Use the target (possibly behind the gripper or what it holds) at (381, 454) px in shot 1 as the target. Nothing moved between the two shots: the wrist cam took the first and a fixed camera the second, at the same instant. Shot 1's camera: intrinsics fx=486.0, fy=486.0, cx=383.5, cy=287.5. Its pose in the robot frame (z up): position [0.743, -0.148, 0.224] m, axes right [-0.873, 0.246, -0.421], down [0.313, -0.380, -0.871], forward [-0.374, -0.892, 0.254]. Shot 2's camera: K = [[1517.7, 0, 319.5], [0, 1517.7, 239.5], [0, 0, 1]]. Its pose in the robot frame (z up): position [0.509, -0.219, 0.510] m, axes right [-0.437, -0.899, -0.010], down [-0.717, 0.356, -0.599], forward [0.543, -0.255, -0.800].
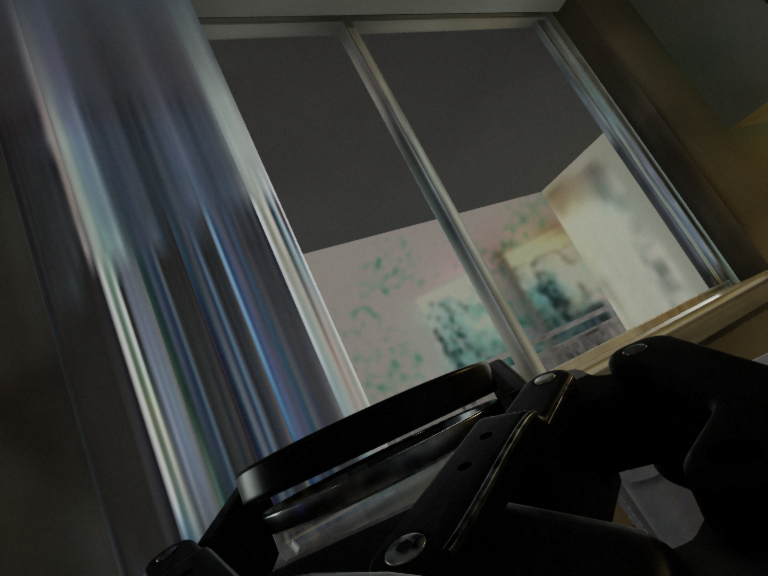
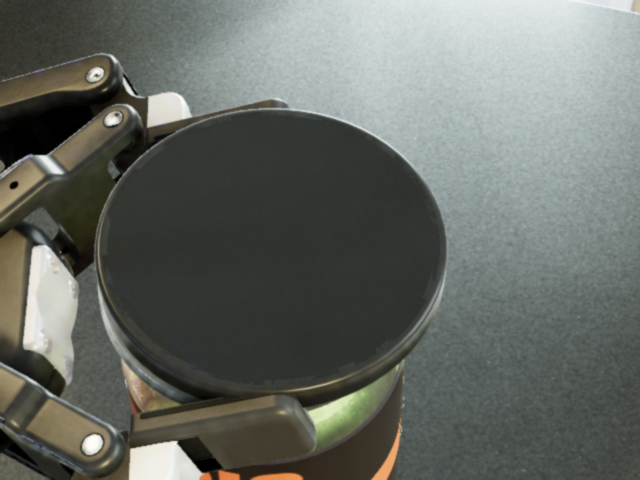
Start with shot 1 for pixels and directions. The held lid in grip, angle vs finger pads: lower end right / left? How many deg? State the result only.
0.2° right
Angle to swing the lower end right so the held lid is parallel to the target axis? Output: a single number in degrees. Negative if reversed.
0.8
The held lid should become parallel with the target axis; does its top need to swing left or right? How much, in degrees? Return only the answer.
0.8° left
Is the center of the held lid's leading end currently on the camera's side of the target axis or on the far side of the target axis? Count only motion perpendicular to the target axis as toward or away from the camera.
Far side
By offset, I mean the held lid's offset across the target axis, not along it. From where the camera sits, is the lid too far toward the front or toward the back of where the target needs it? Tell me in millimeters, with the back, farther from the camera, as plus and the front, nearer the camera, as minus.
+3 mm
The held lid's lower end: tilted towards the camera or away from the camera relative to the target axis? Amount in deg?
0.9° towards
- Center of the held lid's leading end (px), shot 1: [377, 446]
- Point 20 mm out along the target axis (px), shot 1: [353, 391]
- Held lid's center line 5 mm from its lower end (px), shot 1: [371, 430]
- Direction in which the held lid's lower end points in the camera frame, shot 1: [0.41, 0.87, -0.27]
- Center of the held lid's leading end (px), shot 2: [271, 261]
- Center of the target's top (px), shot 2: [257, 270]
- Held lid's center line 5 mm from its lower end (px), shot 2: [271, 249]
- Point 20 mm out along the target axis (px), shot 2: [254, 218]
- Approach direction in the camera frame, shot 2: [0.01, 0.60, 0.80]
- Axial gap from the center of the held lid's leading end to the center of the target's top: 0.2 cm
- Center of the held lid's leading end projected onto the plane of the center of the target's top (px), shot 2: [272, 267]
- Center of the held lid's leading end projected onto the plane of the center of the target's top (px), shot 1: [381, 453]
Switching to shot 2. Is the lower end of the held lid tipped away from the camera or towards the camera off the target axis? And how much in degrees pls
0.7° away
